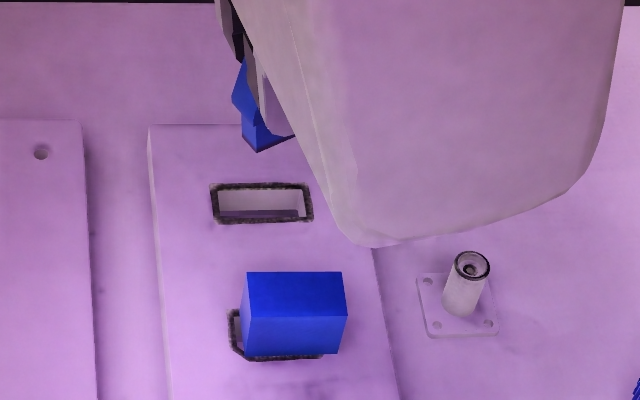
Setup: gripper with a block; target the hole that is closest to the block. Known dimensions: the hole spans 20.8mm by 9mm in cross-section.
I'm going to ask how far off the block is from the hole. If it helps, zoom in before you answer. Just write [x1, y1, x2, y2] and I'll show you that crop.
[170, 60, 370, 260]
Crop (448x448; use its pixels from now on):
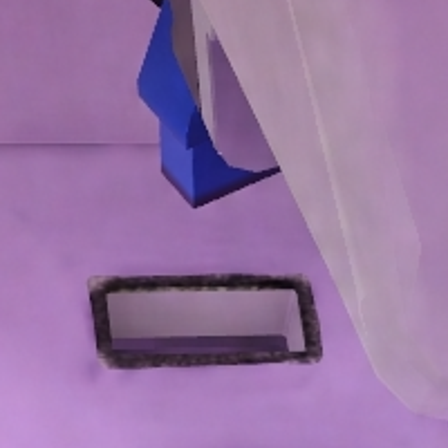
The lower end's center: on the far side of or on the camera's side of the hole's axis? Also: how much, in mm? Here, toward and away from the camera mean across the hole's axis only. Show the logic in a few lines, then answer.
Lower end at [255, 158], hole at [206, 319]
Gap along the axis ≈ 30.2 mm
Pushed straight in, it lands at [219, 345]
Its miss has a component of 22.3 px towards the camera
Scale that way ≈ 7.43 px/mm
Offset = 22.3 / 7.43 = 3.0 mm
=> 3.0 mm to the camera's side
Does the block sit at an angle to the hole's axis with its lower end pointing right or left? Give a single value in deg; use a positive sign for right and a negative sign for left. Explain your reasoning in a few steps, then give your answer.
Lower end at [255, 158]
10 mm back along its center line: [252, 82]
If it were straight, that would be at [268, 90]
The difference has a component of 17.3 px left
At about 10.43 px/mm, that's 17.3 / 10.43 = 1.7 mm
Its tail end leans asin(1.7 / 10) = 10° that way, so its lower end points right
=> 10
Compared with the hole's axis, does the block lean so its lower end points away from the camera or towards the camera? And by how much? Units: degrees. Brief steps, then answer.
Lower end at [255, 158]
10 mm back along its center line: [252, 82]
If it were straight, that would be at [268, 90]
The difference has a component of 5.9 px away from the camera
At about 7.67 px/mm, that's 5.9 / 7.67 = 0.8 mm
Its tail end leans asin(0.8 / 10) = 5° that way, so its lower end points towards the camera
=> 5 degrees towards
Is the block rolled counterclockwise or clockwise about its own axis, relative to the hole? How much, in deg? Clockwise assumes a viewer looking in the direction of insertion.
24 degrees counterclockwise
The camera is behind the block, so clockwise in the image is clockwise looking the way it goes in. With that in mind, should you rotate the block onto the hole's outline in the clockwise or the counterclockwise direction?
Rotate it in the clockwise direction.
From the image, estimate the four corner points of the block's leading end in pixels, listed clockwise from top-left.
[160, 173], [315, 105], [350, 142], [193, 211]
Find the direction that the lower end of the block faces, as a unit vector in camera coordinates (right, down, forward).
[0.01, 0.69, 0.72]
